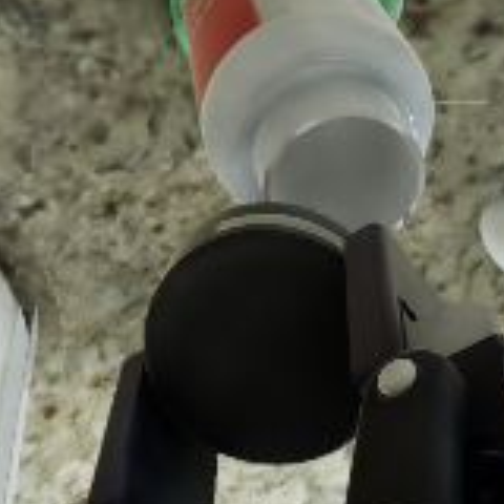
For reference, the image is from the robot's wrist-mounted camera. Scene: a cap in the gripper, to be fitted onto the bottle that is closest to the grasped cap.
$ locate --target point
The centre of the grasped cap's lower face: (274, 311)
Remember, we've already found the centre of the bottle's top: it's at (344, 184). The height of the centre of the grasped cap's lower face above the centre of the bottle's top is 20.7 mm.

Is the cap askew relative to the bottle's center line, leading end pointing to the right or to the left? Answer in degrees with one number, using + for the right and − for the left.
10
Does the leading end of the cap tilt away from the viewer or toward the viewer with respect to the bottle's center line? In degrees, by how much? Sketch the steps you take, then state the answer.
Leading end at (274, 311)
10 mm back along its center line: (268, 341)
If it were straight, that would be at (283, 352)
The difference has a component of 12.9 px toward the viewer
At about 4.83 px/mm, that's 12.9 / 4.83 = 2.7 mm
Its tail end leans asin(2.7 / 10) = 16° that way, so its leading end points away from the viewer
Final answer: away, 16°
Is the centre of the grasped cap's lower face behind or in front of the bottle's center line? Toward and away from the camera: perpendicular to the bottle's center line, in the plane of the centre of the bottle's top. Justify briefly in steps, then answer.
Leading end at (274, 311), bottle at (344, 184)
Gap along the axis ≈ 20.7 mm
Pushed straight on, it lands at (258, 239)
Its miss has a component of 26.2 px away from the viewer
Scale that way ≈ 4.34 px/mm
Offset = 26.2 / 4.34 = 6.0 mm
Final answer: behind
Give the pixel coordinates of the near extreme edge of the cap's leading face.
(245, 202)
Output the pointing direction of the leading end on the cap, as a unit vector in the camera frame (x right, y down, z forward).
[0.12, -0.17, 0.98]
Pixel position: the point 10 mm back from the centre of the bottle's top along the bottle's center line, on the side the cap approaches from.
(357, 214)
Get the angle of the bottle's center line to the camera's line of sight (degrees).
35°
